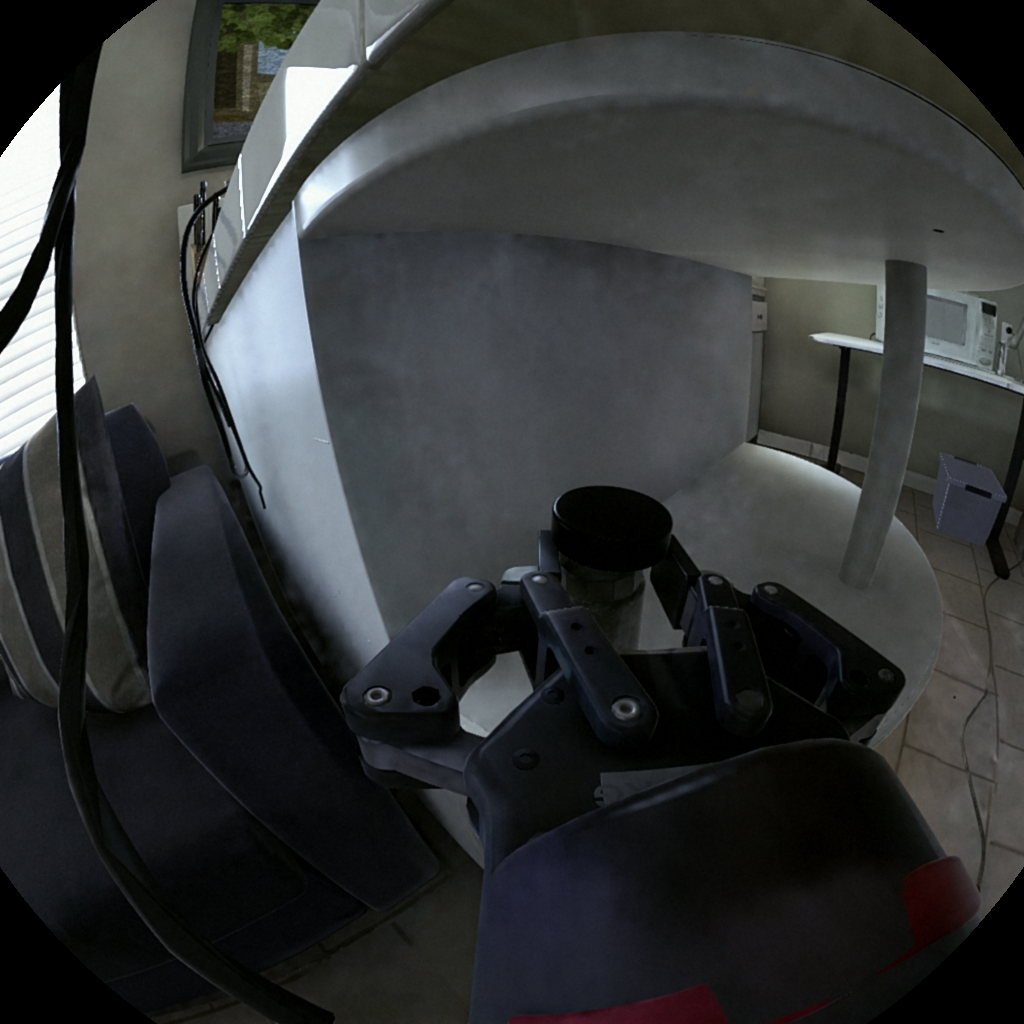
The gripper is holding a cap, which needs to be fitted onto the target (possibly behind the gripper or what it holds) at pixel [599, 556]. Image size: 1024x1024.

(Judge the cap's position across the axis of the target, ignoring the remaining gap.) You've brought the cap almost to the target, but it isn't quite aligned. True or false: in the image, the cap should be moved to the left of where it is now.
True
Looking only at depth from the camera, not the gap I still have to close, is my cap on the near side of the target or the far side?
It's on the near side.
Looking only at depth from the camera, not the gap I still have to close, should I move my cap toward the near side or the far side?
Toward the far side.
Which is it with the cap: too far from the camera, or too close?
Too close to the camera, 16.4 mm.
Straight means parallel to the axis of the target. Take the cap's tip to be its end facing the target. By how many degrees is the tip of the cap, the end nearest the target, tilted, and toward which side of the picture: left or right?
6.4° to the left
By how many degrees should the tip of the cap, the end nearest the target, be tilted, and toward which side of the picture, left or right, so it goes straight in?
6.4° to the right
